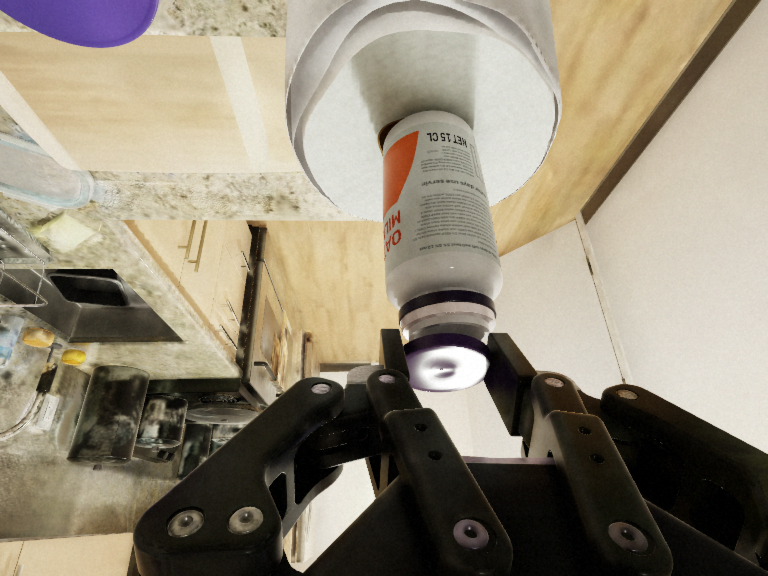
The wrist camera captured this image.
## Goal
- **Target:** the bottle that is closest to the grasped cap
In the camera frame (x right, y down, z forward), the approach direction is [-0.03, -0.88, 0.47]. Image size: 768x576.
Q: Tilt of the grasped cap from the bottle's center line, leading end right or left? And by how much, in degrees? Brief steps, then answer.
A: Leading end at [442, 359]
10 mm back along its center line: [444, 382]
If it were straight, that would be at [444, 384]
The difference has a component of 0.0 px left
At about 2.64 px/mm, that's 0.0 / 2.64 = 0.0 mm
Its tail end leans asin(0.0 / 10) = 0° that way
=> 0°
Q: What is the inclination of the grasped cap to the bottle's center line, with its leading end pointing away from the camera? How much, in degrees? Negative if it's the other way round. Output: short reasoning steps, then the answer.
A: If it were straight, the grasped cap would be seen about 72° from end-on
It's seen about 60° from end-on
Its tail end leans 72 - 60 = 12° towards the camera, so its leading end points away from the camera
=> +12
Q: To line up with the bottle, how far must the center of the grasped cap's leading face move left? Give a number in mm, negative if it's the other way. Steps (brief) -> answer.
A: Leading end at [442, 359], bottle at [449, 338]
Gap along the axis ≈ 8.0 mm
Pushed straight on, it lands at [440, 340]
Its miss has a component of 8.8 px left
Scale that way ≈ 2.52 px/mm
Offset = 8.8 / 2.52 = 3.5 mm
=> -3.5
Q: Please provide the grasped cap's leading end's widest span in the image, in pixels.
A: 97
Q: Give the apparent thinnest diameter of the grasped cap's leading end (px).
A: 49
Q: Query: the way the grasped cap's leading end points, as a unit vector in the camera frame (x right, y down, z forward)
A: [0.00, -0.77, 0.64]
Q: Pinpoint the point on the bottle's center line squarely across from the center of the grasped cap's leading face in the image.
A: [451, 357]
